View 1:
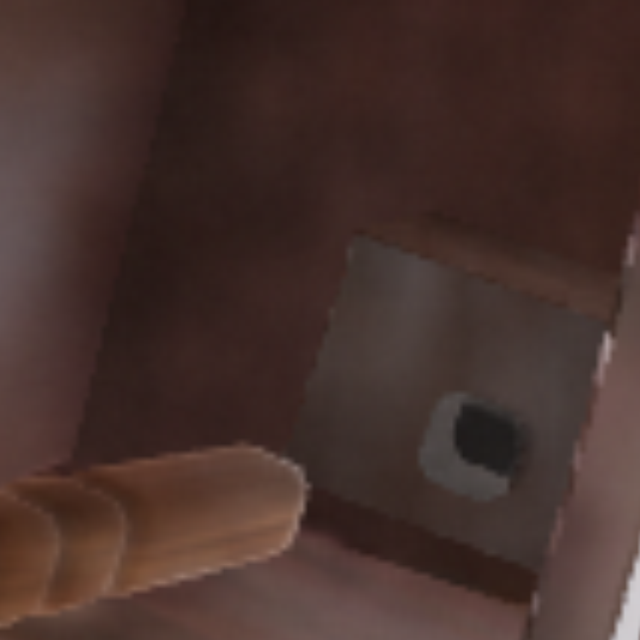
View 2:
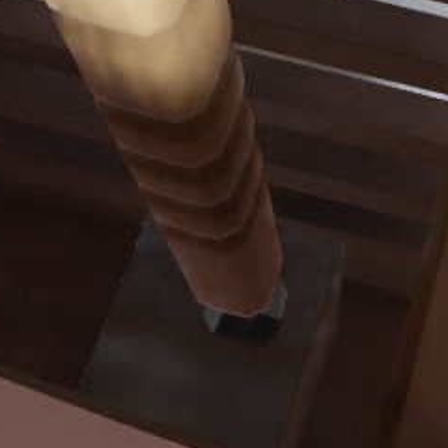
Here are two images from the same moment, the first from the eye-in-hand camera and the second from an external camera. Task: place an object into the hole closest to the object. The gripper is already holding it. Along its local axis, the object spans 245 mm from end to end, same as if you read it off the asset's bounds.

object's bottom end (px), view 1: (260, 499)
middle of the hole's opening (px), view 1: (471, 446)
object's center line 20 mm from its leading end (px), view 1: (137, 525)
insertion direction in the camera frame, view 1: [0.24, -0.09, 0.97]
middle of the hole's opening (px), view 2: (245, 304)
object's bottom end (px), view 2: (236, 273)
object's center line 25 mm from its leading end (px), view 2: (211, 200)
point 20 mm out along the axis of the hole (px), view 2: (242, 233)
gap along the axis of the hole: 33.0 mm
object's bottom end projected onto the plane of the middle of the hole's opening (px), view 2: (242, 386)
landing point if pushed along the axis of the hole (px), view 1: (366, 441)
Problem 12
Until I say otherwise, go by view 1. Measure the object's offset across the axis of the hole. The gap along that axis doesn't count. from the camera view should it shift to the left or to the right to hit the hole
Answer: to the right
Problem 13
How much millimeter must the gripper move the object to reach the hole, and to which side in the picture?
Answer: 8.8 mm to the right
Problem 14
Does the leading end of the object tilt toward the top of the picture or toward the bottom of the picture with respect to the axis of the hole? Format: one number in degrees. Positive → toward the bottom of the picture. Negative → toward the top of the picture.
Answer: 3
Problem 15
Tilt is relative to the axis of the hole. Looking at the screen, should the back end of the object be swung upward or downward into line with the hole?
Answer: downward
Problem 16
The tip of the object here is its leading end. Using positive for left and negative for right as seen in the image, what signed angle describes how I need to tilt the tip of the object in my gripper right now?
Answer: 8°
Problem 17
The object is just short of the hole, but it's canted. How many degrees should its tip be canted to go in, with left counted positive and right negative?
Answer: +8°
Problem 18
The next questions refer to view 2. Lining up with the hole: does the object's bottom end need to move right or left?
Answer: right
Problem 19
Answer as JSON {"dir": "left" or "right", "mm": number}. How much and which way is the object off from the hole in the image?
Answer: {"dir": "left", "mm": 0.7}
